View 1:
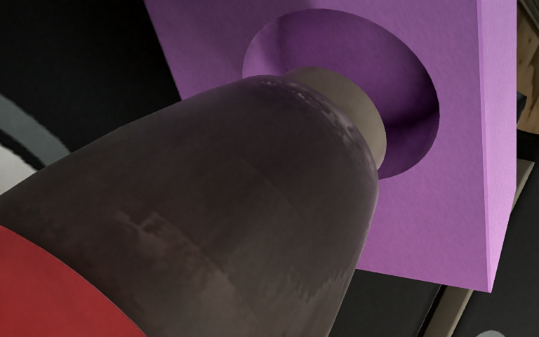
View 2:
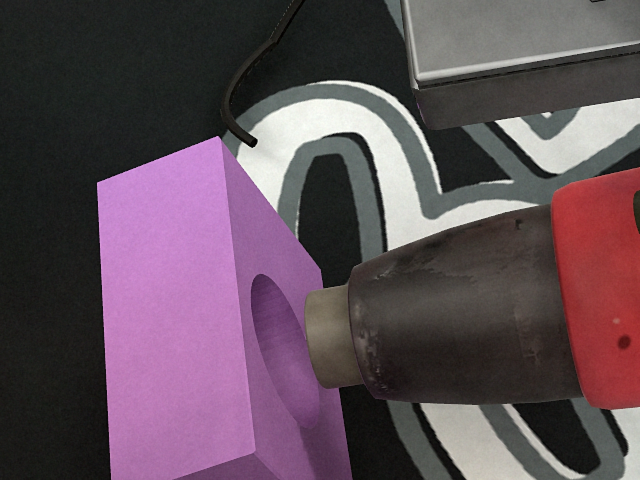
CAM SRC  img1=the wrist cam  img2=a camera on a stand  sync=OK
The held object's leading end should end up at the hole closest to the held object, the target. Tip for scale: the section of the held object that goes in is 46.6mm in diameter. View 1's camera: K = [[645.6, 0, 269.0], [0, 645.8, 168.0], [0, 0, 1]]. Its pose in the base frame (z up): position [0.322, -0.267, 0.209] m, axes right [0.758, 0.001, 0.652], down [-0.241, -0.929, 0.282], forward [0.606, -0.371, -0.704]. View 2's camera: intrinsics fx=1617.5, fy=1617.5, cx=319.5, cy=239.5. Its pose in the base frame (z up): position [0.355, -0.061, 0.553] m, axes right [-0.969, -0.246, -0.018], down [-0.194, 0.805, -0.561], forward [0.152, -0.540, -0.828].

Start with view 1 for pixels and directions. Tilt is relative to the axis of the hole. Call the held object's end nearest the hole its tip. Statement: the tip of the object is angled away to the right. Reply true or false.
true
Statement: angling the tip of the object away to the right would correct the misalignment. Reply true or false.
false
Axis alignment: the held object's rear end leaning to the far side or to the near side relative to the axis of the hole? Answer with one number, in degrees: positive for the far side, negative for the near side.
-1
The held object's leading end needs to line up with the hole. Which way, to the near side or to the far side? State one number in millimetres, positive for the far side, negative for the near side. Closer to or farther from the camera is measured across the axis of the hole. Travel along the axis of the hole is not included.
2.9
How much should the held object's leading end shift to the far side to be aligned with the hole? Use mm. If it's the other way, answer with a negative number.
2.9
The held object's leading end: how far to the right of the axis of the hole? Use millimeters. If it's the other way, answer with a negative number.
0.9
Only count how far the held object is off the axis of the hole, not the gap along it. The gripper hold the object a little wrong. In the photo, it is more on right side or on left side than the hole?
Right side
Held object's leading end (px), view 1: (326, 125)
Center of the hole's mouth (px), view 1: (335, 102)
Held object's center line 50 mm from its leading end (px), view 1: (198, 256)
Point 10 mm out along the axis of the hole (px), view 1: (321, 126)
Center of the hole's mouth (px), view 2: (286, 350)
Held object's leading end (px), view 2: (317, 340)
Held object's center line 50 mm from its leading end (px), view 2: (470, 315)
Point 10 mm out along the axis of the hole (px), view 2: (314, 340)
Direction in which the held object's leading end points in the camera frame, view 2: [-0.96, 0.17, 0.21]
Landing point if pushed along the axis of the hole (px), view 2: (283, 351)
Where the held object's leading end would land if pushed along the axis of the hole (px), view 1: (343, 97)
